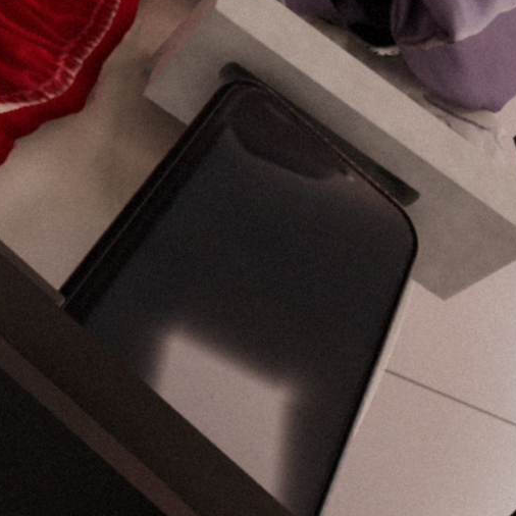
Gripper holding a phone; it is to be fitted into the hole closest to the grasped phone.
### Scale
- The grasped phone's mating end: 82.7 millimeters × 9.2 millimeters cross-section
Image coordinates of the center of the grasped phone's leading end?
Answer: [328, 150]
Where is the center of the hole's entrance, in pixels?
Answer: [319, 138]
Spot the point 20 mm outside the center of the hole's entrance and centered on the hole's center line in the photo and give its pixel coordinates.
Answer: [313, 175]
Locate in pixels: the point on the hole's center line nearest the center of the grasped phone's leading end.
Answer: [316, 158]
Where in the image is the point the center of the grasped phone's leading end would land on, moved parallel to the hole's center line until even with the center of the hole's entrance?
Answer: [331, 129]
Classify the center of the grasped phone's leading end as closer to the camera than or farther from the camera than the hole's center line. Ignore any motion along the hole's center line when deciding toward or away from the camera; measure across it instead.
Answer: Closer
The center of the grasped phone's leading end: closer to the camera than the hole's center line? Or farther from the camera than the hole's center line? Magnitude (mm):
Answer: 4 mm closer
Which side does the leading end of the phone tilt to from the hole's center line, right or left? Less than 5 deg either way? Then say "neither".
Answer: Right
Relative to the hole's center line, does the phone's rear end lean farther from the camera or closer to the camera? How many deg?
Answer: 0 deg
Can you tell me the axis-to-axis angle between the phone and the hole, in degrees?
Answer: 13
